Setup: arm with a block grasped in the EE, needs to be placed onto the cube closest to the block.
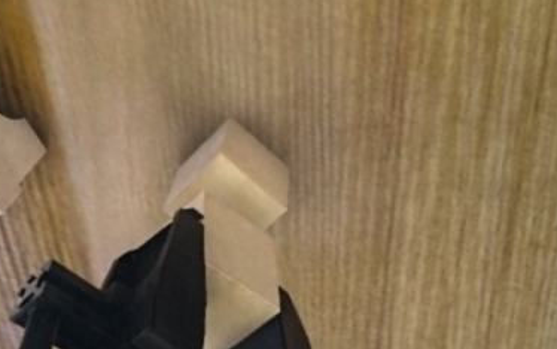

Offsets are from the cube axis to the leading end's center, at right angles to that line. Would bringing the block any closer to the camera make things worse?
No
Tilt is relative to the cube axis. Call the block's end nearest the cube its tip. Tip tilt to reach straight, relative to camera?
6° away from the camera.
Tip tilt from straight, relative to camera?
6° toward the camera.
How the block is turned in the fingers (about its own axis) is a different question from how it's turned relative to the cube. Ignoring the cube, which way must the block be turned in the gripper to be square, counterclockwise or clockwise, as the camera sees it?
It must be turned clockwise in the gripper.
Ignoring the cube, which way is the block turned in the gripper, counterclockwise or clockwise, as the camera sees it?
It's turned counterclockwise in the gripper.
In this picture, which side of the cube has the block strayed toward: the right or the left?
It has strayed toward the left.
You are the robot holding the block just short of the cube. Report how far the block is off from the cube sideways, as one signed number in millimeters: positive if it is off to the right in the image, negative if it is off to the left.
-3 mm
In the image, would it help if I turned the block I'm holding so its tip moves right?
Yes
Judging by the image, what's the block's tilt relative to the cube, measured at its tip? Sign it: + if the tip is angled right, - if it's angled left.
-8°
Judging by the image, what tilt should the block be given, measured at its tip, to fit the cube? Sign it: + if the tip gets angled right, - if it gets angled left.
8°
